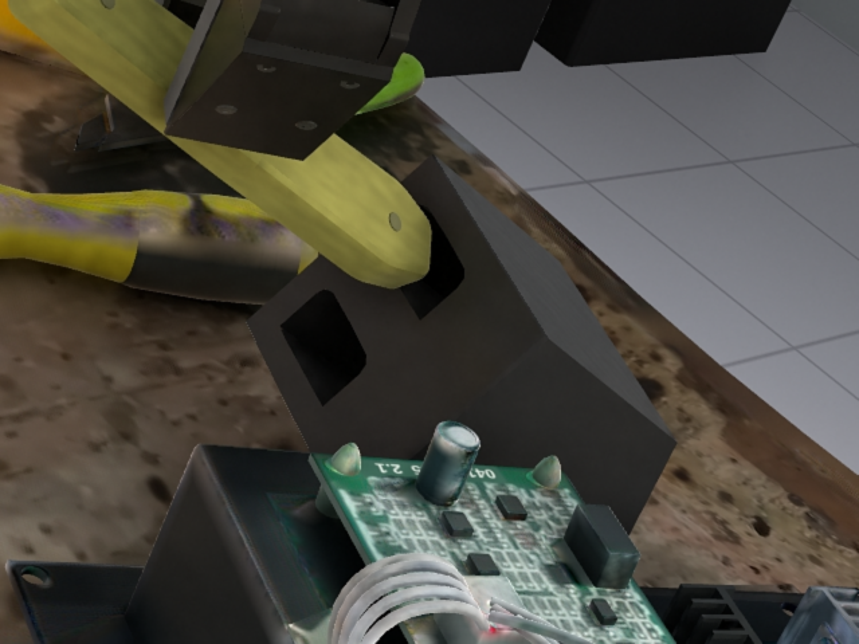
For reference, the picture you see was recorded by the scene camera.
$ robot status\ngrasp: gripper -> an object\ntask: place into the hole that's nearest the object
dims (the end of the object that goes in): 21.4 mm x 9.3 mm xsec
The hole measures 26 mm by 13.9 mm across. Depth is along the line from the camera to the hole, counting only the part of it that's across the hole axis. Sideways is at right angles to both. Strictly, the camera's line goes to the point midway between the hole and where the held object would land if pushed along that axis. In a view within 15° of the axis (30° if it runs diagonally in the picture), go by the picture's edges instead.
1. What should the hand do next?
Turn the object 29 degrees anticlockwise, as seen from its back end. Then slide it straight in.

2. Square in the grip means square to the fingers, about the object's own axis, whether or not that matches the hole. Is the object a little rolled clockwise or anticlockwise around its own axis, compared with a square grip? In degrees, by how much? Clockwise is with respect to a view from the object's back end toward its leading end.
15 degrees clockwise

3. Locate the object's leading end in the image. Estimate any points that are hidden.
[416, 257]

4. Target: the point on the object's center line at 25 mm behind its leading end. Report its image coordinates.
[337, 198]

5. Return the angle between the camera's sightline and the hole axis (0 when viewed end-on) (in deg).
48

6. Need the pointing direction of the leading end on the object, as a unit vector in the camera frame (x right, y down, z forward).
[0.60, 0.43, 0.67]

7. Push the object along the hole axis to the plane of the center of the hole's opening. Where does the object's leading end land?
[420, 259]

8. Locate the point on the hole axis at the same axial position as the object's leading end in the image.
[417, 256]

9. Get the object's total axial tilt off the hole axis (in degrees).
2
